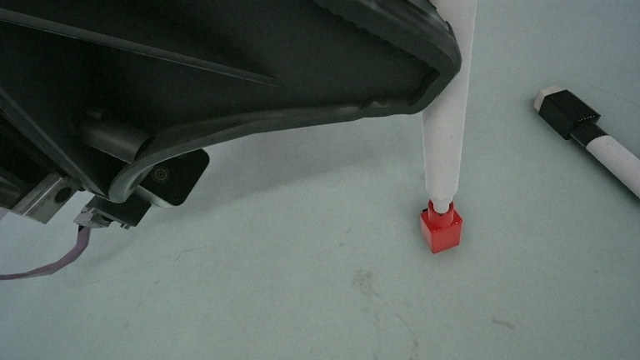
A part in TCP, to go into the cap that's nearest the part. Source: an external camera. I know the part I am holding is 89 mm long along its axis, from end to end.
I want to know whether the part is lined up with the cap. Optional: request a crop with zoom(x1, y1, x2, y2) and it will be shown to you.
zoom(380, 170, 480, 270)
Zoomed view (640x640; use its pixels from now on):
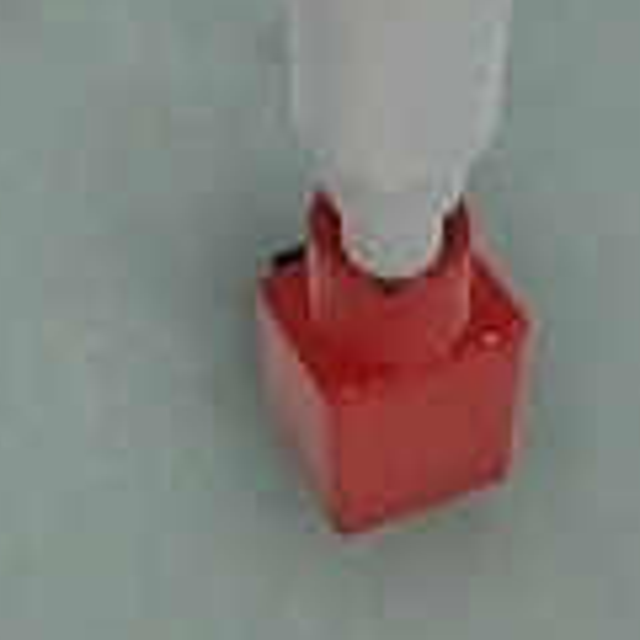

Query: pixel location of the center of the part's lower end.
[390, 286]

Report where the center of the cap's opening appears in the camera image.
[388, 222]

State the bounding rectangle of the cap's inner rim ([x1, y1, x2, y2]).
[322, 172, 455, 274]

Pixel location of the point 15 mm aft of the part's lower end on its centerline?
[392, 146]

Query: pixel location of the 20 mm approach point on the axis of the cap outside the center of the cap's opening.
[388, 23]

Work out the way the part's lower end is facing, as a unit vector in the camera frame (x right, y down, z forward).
[0.35, 0.59, 0.73]

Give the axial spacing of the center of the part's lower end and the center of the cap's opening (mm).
2 mm

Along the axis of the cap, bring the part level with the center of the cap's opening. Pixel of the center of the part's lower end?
[390, 307]

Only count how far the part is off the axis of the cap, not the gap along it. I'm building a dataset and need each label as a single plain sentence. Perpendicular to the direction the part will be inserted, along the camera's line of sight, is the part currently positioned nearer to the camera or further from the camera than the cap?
It is positioned nearer to the camera.

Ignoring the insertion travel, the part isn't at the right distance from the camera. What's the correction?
Move it farther from the camera.
